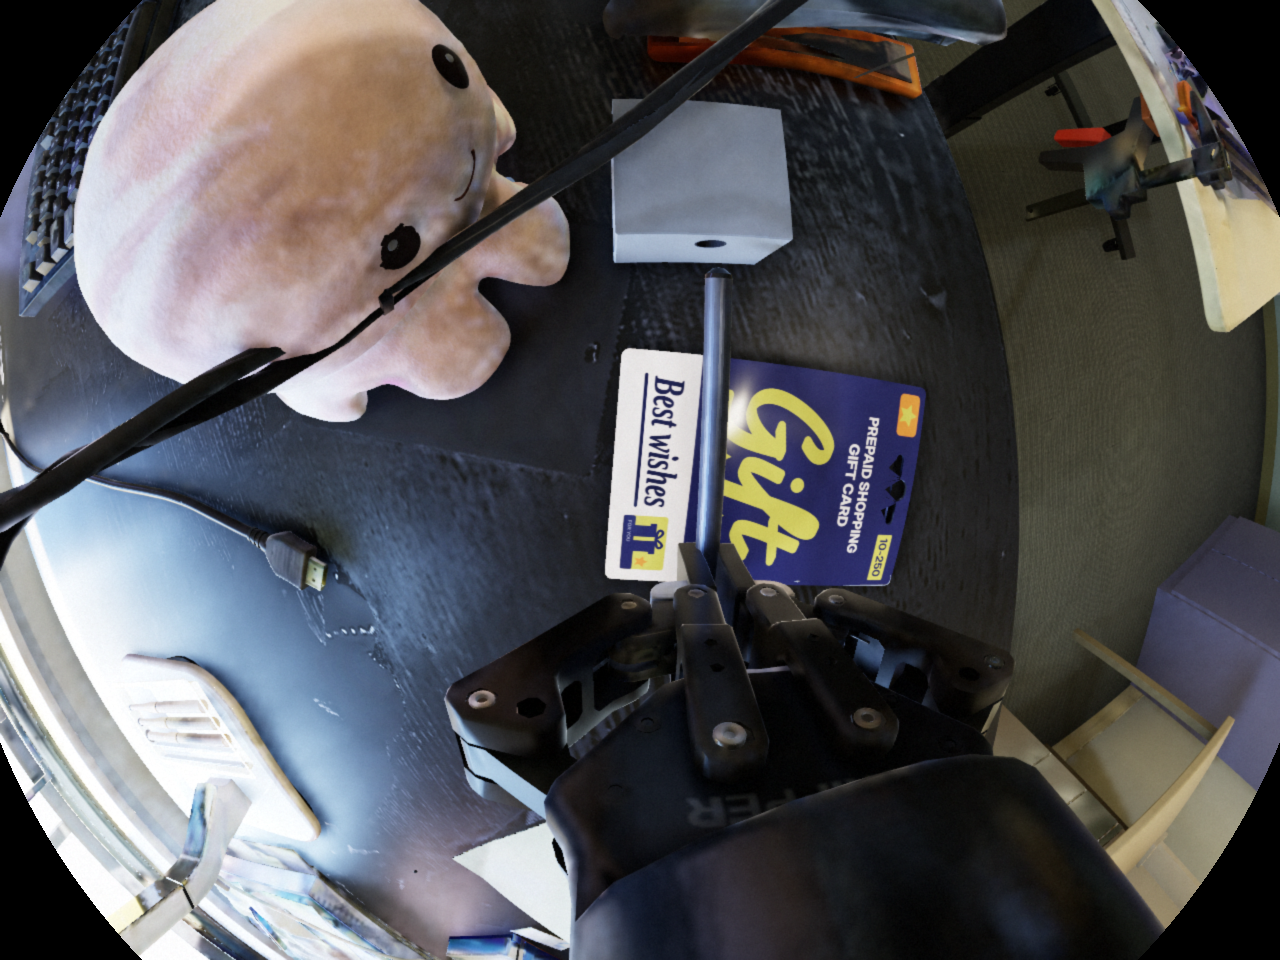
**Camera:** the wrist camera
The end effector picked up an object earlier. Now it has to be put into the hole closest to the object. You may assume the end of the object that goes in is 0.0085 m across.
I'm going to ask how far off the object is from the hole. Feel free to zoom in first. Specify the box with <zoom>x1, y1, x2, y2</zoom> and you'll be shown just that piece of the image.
<zoom>640, 220, 800, 380</zoom>
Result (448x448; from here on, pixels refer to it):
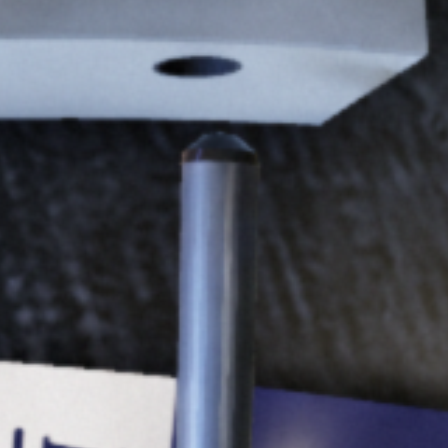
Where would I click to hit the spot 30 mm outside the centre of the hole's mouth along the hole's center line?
[206, 319]
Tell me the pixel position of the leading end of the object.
[220, 132]
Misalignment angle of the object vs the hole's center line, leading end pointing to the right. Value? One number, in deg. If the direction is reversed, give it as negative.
+3
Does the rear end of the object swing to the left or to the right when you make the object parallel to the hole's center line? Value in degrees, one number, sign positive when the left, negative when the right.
-3
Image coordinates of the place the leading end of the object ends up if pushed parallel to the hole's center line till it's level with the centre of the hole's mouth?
[216, 49]
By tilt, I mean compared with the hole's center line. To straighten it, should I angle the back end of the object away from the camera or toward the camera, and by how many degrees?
Toward the camera, 4 degrees
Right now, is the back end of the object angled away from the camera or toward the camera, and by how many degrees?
Away from the camera, 4 degrees
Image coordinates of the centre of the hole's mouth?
[197, 67]
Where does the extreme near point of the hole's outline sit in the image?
[196, 57]
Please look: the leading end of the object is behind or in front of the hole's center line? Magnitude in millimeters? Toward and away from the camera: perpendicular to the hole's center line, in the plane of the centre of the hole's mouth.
7.9 mm in front
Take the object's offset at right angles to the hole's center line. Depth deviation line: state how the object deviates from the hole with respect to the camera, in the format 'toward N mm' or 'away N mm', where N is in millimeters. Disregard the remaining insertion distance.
toward 7.9 mm
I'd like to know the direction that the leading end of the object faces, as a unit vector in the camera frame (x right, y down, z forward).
[0.00, -0.95, -0.31]
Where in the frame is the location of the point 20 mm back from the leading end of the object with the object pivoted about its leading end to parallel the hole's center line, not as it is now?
[226, 311]
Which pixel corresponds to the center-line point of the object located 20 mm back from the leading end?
[217, 311]
